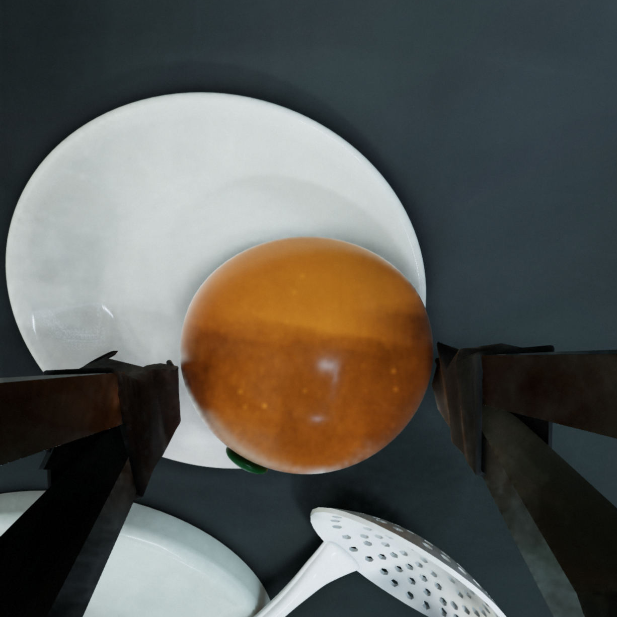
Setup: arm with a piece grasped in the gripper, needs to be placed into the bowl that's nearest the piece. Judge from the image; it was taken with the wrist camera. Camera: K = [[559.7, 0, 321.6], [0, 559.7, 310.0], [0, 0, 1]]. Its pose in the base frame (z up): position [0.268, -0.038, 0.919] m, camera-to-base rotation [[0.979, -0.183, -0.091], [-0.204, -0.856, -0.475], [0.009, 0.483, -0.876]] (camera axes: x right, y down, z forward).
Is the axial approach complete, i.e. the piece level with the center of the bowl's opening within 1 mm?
No
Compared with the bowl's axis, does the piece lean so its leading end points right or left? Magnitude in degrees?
Left, 1 degree
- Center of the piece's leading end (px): (307, 351)
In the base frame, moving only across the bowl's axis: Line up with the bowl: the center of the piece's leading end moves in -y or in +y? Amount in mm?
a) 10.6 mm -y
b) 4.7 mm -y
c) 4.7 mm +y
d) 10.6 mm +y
d
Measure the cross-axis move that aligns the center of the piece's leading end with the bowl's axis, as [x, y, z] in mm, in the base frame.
[-19.4, 10.6, 0.0]
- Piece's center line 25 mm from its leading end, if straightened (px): (305, 422)
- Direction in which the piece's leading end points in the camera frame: [-0.03, -0.48, 0.88]
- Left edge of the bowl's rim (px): (24, 279)
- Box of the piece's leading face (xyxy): [181, 235, 430, 446]
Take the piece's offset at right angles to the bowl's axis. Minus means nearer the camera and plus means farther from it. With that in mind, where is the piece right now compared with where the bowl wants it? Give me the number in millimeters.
+2.3 mm
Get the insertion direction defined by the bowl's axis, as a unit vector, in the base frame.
[0.00, 0.00, -1.00]
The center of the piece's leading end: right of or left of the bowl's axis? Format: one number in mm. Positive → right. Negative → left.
22.0
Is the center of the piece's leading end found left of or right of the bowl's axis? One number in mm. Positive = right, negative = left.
22.0
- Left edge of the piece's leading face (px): (182, 333)
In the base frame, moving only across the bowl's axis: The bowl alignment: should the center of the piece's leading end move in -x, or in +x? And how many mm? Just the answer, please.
-x, 19.4 mm
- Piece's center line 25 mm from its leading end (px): (308, 421)
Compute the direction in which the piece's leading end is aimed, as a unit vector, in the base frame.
[-0.02, 0.00, -1.00]
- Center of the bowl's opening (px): (219, 310)
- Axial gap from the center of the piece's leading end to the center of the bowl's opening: 8.6 mm
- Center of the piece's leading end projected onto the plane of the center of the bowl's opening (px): (307, 332)
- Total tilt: 1 degree
